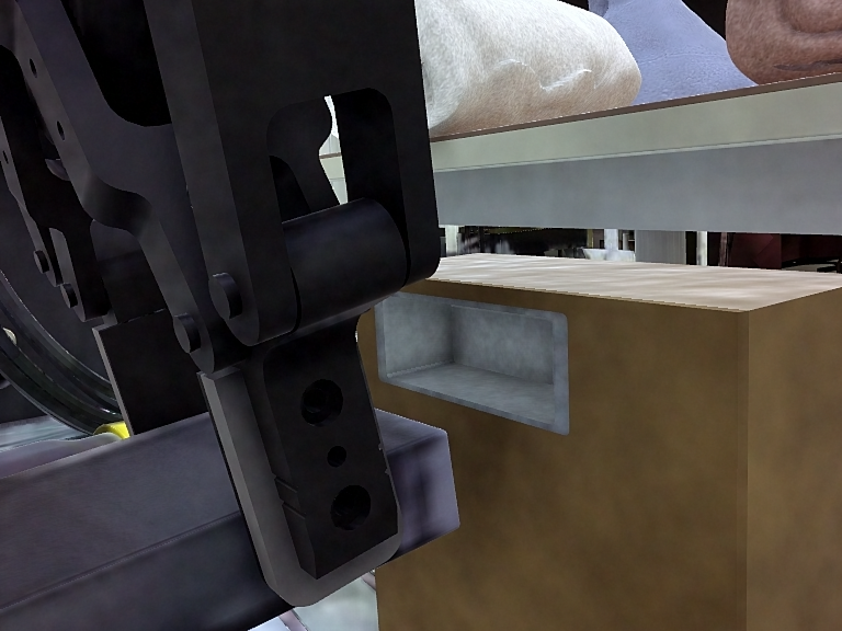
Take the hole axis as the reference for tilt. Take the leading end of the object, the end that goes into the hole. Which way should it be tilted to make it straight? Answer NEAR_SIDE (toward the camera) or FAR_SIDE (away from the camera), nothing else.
FAR_SIDE

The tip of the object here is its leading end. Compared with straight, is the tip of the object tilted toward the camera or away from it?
The tip is tilted 2° toward the camera.

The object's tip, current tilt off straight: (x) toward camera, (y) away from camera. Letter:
x

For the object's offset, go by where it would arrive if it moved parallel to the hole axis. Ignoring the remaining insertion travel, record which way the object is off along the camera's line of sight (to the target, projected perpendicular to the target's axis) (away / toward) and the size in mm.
Away, 3.6 mm

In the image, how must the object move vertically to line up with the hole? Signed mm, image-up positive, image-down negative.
+14.3 mm

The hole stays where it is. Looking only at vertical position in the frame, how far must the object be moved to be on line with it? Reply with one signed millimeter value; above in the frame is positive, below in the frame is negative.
+14.3 mm

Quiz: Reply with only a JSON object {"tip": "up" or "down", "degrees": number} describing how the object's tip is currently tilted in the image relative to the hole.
{"tip": "up", "degrees": 6}

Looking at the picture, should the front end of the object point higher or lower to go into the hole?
lower
